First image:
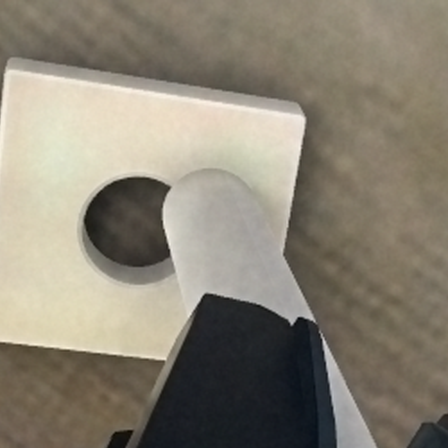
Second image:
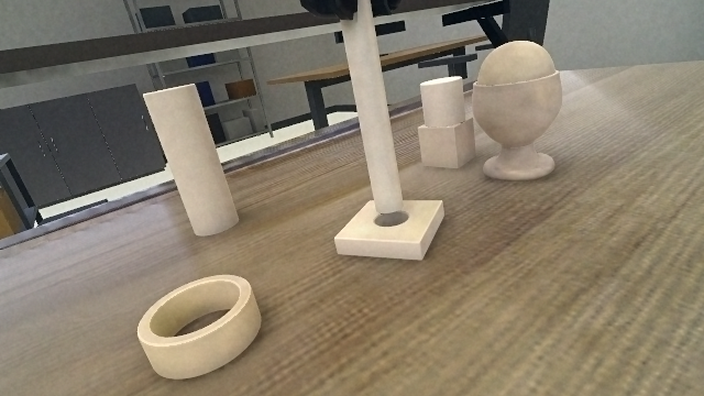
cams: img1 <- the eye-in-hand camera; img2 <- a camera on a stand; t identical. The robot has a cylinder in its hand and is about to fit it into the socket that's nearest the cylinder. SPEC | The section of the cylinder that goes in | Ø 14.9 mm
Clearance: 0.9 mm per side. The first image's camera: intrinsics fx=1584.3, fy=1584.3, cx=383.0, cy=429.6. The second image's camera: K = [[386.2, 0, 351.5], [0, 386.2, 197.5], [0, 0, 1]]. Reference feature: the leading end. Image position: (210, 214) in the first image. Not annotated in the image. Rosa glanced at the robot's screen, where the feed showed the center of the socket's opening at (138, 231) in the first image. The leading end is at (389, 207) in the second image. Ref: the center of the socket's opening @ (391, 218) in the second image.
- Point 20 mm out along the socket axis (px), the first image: (142, 272)
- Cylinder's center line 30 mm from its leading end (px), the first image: (228, 272)
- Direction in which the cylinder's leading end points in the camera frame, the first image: [-0.18, -0.39, 0.90]
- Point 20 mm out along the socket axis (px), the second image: (385, 181)
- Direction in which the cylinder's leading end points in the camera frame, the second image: [0.20, 0.92, 0.34]
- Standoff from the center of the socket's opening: 0.0010 m
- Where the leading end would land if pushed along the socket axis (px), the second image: (389, 209)
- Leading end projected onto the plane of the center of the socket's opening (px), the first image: (210, 212)

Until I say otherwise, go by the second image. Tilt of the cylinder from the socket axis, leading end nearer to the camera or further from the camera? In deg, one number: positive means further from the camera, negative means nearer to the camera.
-1

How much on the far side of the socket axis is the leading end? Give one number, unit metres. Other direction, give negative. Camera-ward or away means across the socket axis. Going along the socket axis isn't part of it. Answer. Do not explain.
0.0114
